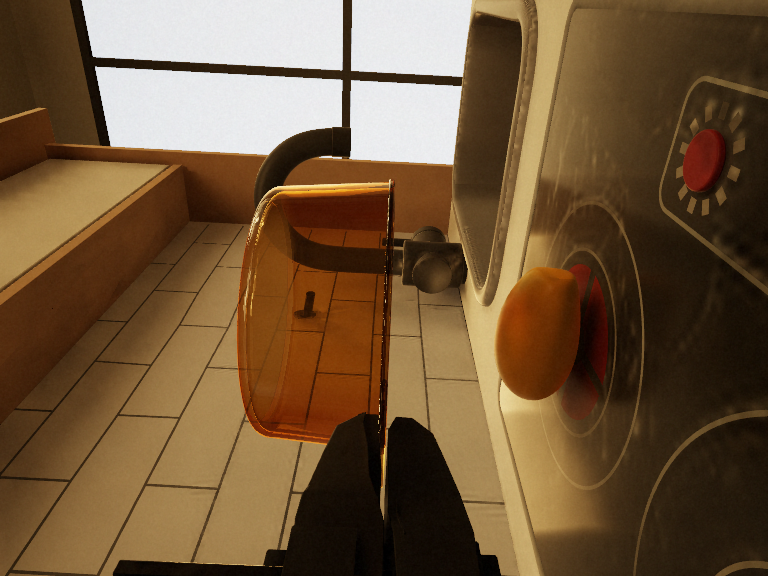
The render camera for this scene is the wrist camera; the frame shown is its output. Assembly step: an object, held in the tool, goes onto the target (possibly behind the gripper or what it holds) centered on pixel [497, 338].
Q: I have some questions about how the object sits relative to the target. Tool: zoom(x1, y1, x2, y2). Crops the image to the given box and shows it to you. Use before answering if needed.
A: zoom(230, 126, 680, 576)
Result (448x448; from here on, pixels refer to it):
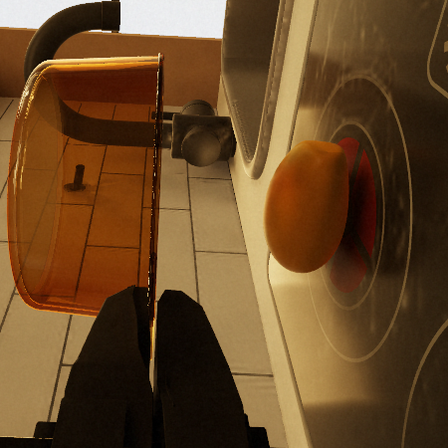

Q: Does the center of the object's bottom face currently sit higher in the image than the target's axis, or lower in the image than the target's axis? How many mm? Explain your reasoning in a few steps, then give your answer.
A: Leading end at [158, 188], target at [265, 211]
Gap along the axis ≈ 35.9 mm
Pushed straight on, it lands at [270, 194]
Its miss has a component of 17.6 px toward the top of the picture
Scale that way ≈ 3.09 px/mm
Offset = 17.6 / 3.09 = 5.7 mm
=> Higher, 5.7 mm

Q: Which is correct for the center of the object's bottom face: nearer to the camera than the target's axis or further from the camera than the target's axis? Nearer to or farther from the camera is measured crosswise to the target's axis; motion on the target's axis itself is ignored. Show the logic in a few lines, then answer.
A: Leading end at [158, 188], target at [265, 211]
Gap along the axis ≈ 35.9 mm
Pushed straight on, it lands at [270, 194]
Its miss has a component of 3.6 px nearer to the camera
Scale that way ≈ 0.69 px/mm
Offset = 3.6 / 0.69 = 5.2 mm
=> Nearer

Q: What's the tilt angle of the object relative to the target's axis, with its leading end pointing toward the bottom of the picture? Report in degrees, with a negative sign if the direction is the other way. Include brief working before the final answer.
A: Leading end at [158, 188]
30 mm back along its center line: [64, 184]
If it were straight, that would be at [64, 183]
The difference has a component of 0.8 px toward the bottom of the picture
At about 3.14 px/mm, that's 0.8 / 3.14 = 0.3 mm
Its tail end leans asin(0.3 / 30) = 1° that way, so its leading end points toward the top of the picture
=> -1

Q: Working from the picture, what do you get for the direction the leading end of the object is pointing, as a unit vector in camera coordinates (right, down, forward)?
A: [1.00, 0.04, 0.00]
